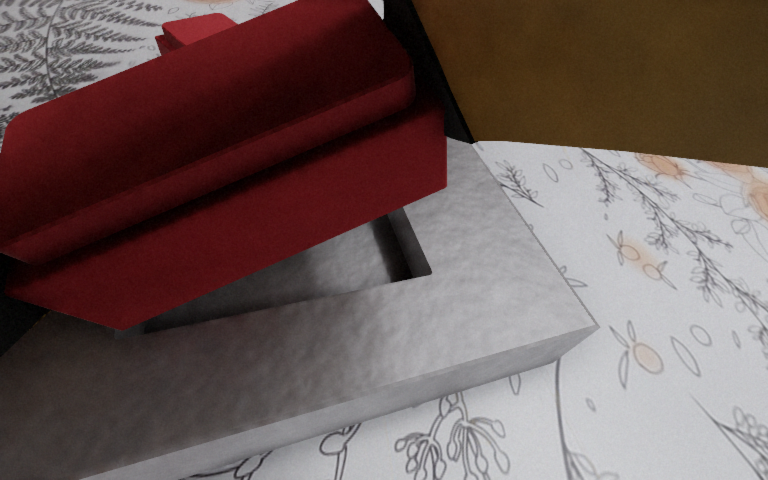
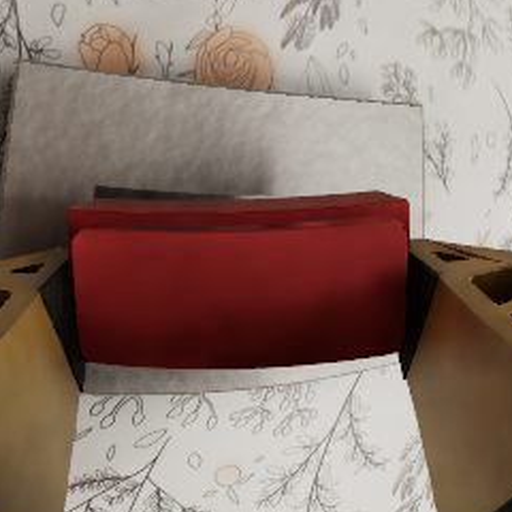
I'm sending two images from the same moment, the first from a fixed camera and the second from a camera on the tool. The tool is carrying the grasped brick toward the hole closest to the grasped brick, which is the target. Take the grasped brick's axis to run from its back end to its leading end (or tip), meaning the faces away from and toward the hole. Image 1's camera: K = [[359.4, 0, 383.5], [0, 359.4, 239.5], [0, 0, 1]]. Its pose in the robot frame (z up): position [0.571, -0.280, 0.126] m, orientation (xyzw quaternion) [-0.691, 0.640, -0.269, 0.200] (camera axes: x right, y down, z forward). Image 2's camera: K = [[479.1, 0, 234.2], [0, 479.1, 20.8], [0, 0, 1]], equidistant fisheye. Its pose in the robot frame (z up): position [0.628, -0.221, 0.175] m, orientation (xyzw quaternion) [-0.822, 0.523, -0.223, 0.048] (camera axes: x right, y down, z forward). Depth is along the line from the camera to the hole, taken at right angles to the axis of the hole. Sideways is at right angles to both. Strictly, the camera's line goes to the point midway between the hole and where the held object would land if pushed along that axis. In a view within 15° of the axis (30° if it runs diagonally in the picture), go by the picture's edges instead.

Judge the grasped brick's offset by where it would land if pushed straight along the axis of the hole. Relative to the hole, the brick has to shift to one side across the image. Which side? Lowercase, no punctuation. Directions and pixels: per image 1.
right
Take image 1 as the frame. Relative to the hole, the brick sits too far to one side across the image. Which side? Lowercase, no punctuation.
left
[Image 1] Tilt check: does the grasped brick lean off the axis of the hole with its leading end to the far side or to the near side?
Far side
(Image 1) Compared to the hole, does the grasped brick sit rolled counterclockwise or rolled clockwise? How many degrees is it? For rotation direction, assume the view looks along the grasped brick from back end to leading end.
Counterclockwise, 5.0°
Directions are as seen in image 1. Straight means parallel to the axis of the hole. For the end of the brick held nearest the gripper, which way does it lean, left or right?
left
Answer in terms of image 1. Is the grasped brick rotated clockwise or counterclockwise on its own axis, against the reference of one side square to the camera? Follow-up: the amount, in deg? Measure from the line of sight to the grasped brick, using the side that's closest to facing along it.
Clockwise, 15.2°
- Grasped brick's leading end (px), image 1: (268, 193)
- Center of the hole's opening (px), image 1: (281, 242)
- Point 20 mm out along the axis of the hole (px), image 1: (270, 179)
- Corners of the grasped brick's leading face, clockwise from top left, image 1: (116, 199), (383, 86), (449, 186), (119, 332)
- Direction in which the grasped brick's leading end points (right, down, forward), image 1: [0.16, 0.46, 0.87]
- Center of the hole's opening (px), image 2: (222, 258)
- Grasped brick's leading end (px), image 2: (239, 268)
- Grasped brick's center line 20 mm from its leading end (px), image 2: (240, 296)
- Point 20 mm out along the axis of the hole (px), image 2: (249, 271)
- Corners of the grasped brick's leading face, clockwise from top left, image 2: (94, 198), (380, 189), (380, 320), (101, 328)
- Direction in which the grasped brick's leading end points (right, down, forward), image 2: [0.00, 0.25, 0.97]
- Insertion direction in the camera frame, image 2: [-0.32, 0.31, 0.90]
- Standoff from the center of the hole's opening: 16.1 mm
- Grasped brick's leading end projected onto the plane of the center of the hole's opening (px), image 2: (218, 257)
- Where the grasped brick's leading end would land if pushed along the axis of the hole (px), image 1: (277, 243)
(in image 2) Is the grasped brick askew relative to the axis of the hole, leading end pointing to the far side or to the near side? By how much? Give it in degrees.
Far side, 14.0°
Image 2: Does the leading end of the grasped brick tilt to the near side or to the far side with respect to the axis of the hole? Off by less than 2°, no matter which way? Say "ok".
Far side
